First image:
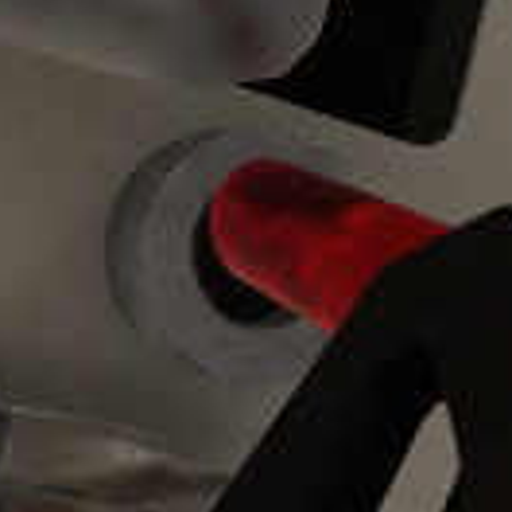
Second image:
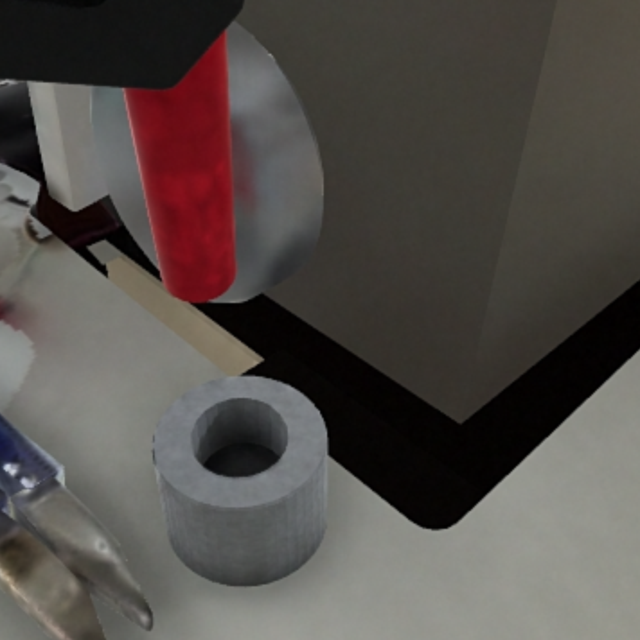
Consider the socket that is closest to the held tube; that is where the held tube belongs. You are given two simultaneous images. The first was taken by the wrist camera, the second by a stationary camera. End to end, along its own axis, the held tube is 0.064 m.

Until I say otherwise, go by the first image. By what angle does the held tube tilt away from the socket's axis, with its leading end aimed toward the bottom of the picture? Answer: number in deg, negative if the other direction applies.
-8.9
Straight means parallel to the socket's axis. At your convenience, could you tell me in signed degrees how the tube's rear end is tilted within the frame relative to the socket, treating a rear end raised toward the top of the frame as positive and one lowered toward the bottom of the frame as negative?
-8.9°
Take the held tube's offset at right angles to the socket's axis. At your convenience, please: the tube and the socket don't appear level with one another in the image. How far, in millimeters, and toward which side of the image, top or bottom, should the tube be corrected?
Toward the bottom, 4.1 mm
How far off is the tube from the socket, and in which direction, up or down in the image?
4.1 mm up
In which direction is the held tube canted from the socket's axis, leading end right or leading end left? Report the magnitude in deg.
left, 6.4 degrees
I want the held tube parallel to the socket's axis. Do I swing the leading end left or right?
right
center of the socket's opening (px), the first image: (261, 252)
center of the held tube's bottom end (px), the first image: (263, 220)
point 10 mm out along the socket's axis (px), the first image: (285, 255)
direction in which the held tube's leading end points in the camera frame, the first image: [-0.41, 0.02, 0.91]
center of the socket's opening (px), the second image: (239, 435)
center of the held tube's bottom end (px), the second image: (199, 271)
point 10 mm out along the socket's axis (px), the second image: (235, 394)
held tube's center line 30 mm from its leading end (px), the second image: (179, 121)
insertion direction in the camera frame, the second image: [0.06, 0.84, 0.54]
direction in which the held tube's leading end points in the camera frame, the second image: [0.05, 0.72, 0.69]
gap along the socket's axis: 29.9 mm
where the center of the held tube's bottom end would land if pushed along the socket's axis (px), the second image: (214, 403)
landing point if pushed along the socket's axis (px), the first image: (195, 218)
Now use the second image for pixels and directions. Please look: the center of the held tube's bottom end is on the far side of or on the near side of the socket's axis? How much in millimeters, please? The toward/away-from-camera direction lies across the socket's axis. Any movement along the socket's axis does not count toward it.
far side, 8.4 mm
